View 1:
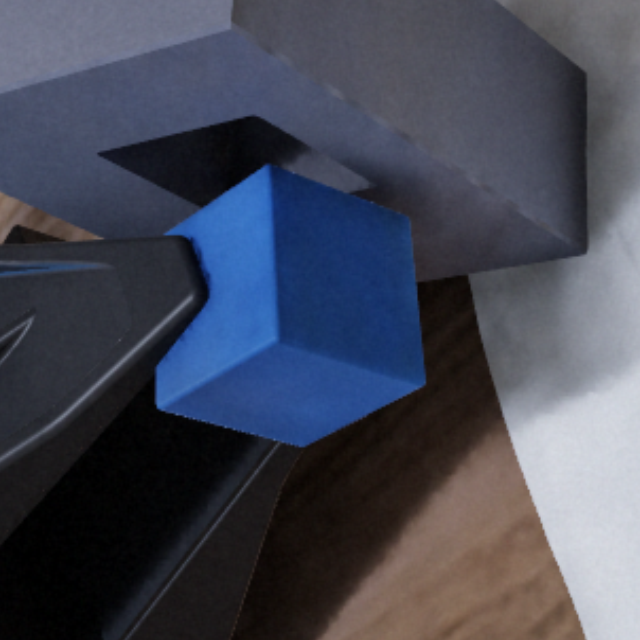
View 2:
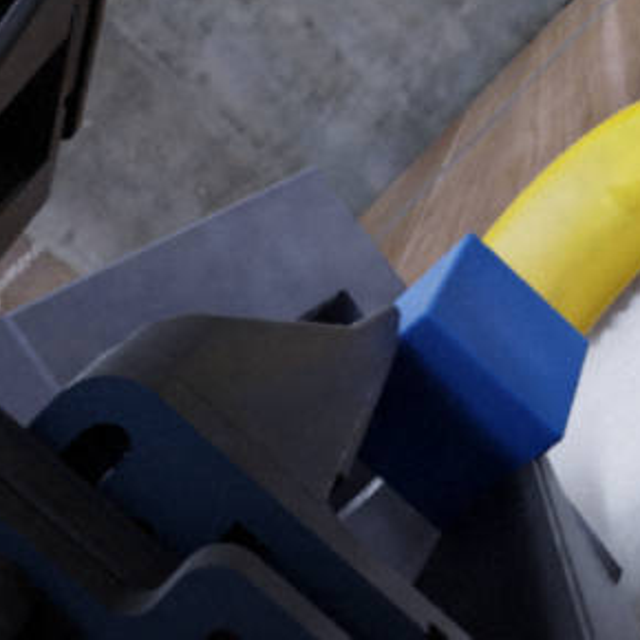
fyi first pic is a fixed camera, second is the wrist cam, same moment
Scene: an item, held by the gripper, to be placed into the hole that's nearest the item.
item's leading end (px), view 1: (282, 226)
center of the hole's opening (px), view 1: (237, 170)
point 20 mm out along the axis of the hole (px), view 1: (225, 310)
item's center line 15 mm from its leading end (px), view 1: (287, 324)
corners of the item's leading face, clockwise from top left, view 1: (153, 238), (268, 160), (411, 214), (294, 285)
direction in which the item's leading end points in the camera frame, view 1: [-0.06, -0.83, 0.56]
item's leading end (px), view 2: (403, 425)
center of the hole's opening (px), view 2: (342, 396)
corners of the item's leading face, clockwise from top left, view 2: (368, 326), (483, 431), (442, 537), (309, 418)
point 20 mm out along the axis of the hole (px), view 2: (416, 336)
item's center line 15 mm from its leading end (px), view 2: (467, 369)
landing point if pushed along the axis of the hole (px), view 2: (383, 440)
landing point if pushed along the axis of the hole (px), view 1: (285, 190)

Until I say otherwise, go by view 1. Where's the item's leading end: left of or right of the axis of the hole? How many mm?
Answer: 6.8 mm right

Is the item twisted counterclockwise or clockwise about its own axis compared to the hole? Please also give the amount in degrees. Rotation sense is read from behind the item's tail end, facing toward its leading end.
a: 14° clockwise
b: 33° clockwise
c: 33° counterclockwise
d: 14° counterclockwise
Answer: d

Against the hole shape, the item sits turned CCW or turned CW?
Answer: CCW

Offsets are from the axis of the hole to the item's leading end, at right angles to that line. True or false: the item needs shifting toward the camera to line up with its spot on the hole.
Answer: True

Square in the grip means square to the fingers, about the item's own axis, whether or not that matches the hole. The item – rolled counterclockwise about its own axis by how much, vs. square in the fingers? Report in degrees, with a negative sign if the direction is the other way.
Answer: 0

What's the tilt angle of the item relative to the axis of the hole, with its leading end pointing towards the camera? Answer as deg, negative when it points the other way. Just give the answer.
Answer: -9

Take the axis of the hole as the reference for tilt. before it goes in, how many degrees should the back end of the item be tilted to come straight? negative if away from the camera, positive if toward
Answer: -9°

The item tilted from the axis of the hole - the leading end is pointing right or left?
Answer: left

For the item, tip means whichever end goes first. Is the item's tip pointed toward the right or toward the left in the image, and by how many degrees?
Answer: Toward the left, 6°

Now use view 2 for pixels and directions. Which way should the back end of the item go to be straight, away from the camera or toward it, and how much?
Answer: Toward the camera, 11 degrees.
